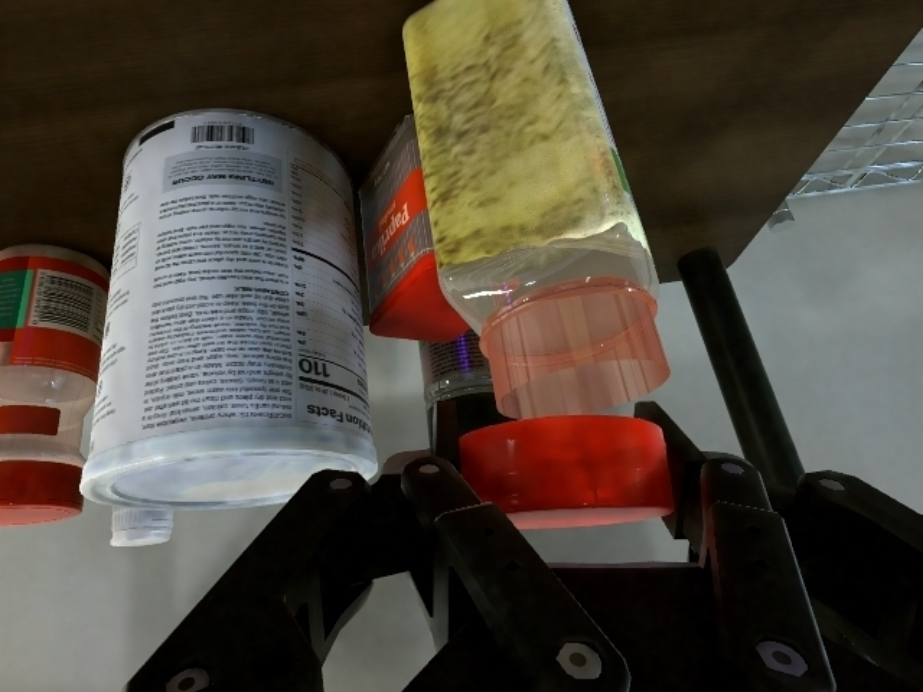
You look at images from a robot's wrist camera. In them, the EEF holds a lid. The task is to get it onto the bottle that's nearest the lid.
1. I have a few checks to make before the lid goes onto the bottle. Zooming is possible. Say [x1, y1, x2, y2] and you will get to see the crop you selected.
[390, 100, 890, 600]
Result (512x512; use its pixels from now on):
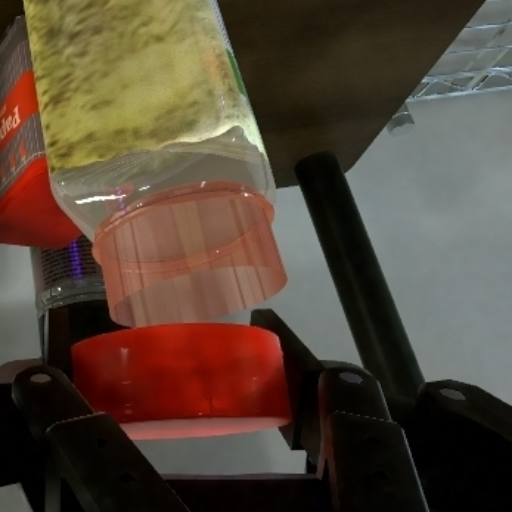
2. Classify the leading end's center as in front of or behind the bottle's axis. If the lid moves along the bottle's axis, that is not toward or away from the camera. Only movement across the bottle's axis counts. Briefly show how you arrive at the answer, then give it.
Leading end at (169, 350), bottle at (182, 240)
Gap along the axis ≈ 30.9 mm
Pushed straight on, it lands at (146, 244)
Its miss has a component of 3.9 px toward the viewer
Scale that way ≈ 1.33 px/mm
Offset = 3.9 / 1.33 = 2.9 mm
So: in front
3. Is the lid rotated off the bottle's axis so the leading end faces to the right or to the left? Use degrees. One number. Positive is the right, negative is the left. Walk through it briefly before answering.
Leading end at (169, 350)
20 mm back along its center line: (177, 429)
If it were straight, that would be at (186, 429)
The difference has a component of 8.5 px to the left
At about 4.04 px/mm, that's 8.5 / 4.04 = 2.1 mm
Its tail end leans asin(2.1 / 20) = 6° that way, so its leading end points to the right
So: 6
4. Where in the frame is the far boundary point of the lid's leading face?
(176, 369)
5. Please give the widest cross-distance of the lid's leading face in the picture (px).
214
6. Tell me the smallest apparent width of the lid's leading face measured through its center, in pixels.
46
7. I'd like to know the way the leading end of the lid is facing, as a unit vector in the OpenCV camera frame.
[-0.04, -0.92, 0.38]
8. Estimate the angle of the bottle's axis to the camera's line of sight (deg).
68
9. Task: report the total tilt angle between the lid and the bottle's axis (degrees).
6
